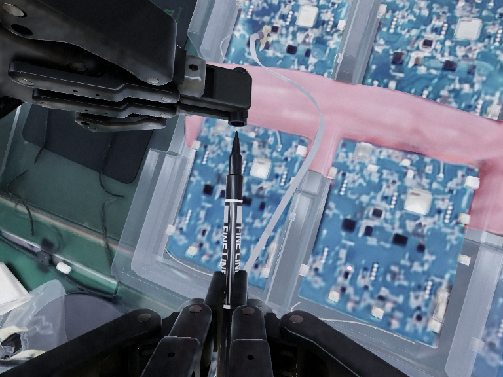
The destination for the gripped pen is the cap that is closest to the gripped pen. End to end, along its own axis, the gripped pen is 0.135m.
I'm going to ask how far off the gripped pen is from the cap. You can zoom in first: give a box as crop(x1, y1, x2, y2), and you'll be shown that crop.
crop(200, 100, 300, 200)
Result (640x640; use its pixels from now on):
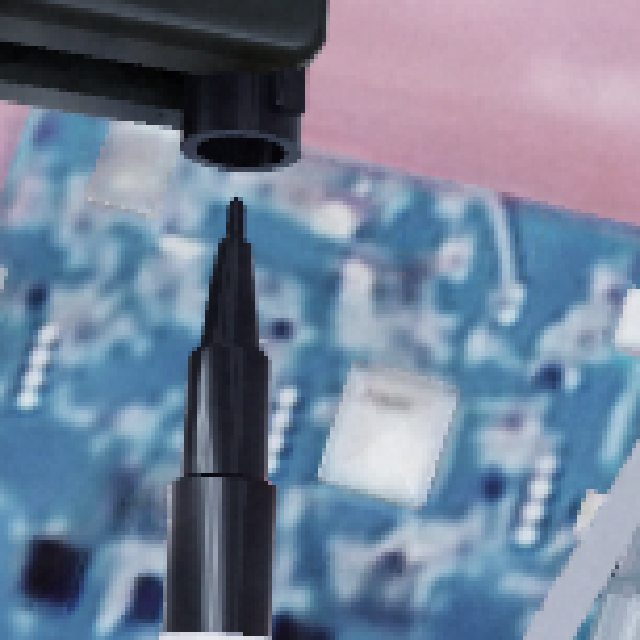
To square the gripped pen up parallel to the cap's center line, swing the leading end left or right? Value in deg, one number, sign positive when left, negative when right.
-0.7
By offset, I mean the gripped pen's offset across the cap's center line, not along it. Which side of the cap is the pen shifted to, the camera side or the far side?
The far side, 1.8 mm.
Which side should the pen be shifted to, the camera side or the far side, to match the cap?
The camera side, 1.8 mm.
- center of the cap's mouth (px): (241, 150)
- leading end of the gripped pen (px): (236, 196)
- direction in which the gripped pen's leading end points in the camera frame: [0.04, -0.99, 0.12]
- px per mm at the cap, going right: 11.2
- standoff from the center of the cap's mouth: 3.7 mm
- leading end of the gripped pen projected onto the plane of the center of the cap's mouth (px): (239, 157)
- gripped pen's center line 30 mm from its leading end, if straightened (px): (217, 524)
